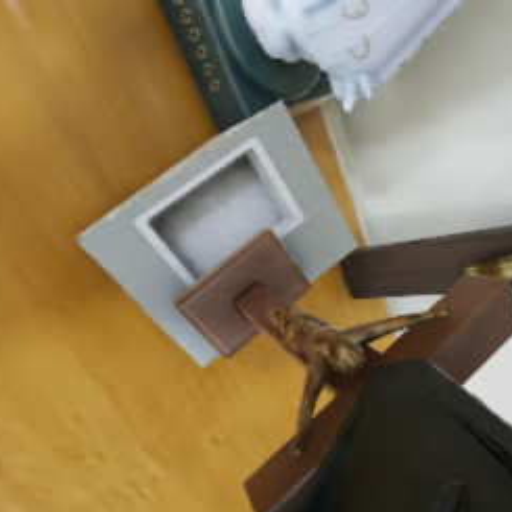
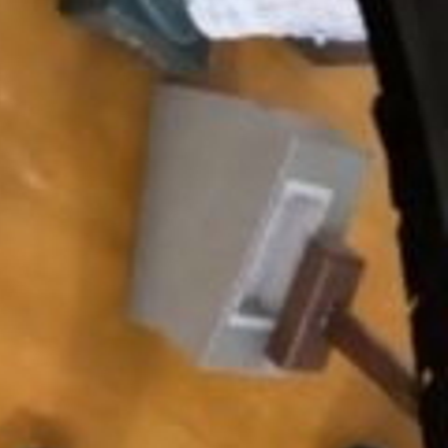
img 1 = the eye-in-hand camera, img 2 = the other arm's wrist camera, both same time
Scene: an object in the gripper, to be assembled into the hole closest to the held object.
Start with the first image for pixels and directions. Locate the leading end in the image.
[241, 292]
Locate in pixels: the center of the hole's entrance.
[226, 220]
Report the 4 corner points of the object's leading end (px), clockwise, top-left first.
[170, 301], [262, 227], [304, 284], [222, 354]
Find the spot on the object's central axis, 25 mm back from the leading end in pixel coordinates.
[254, 300]
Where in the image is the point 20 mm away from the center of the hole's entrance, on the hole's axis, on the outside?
[236, 222]
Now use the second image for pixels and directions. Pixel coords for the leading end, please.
[305, 299]
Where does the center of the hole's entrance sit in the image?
[281, 257]
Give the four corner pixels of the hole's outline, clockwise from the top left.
[286, 189], [326, 199], [275, 320], [234, 315]
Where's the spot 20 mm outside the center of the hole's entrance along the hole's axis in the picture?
[313, 284]
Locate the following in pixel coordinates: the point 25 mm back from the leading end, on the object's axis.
[342, 332]
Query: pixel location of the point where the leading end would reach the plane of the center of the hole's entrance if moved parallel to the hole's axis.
[300, 294]
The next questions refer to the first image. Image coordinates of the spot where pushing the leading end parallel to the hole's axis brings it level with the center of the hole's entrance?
[240, 290]
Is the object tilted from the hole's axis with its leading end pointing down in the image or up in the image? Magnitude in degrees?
4° down
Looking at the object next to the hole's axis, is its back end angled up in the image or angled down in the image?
Up
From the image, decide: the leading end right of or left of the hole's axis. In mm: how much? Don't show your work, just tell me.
2 mm right
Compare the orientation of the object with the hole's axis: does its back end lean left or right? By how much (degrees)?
1° left
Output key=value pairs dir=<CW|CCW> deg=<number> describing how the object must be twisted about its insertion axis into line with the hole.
dir=CW deg=2
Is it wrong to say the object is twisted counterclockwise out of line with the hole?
No
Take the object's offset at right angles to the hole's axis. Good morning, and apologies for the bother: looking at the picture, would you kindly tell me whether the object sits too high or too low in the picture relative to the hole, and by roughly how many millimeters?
Too low, by 32 mm
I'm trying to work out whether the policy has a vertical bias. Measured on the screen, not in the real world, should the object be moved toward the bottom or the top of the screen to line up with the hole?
Top
